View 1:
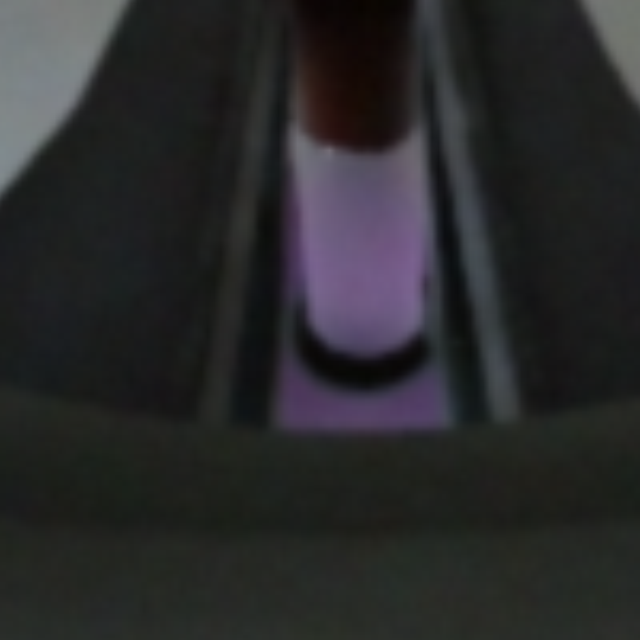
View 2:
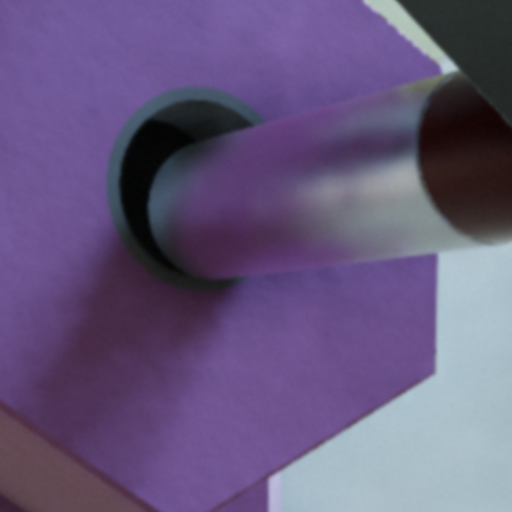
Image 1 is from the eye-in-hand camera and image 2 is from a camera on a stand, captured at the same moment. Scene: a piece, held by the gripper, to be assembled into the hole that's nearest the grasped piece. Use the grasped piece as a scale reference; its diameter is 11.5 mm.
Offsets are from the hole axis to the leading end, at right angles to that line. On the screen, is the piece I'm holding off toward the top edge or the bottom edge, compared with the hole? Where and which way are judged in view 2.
bottom
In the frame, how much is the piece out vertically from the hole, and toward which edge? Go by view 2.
2.0 mm, toward the bottom edge
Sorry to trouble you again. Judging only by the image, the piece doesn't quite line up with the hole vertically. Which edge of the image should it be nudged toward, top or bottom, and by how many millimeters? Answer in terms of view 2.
Top, 2.0 mm
